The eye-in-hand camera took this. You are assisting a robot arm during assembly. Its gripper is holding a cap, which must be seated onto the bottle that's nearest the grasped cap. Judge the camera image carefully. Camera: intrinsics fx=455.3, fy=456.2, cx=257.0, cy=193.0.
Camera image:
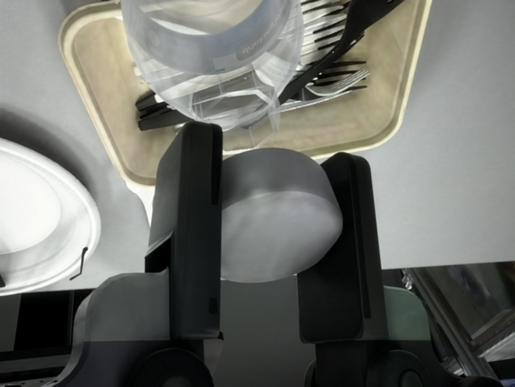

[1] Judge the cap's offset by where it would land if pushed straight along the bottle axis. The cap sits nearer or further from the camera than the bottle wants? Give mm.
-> Nearer, 10.0 mm.
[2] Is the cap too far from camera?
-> No
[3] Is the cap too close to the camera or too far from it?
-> Too close
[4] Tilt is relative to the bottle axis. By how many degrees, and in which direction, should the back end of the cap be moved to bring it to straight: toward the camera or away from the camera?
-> 3°, away from the camera
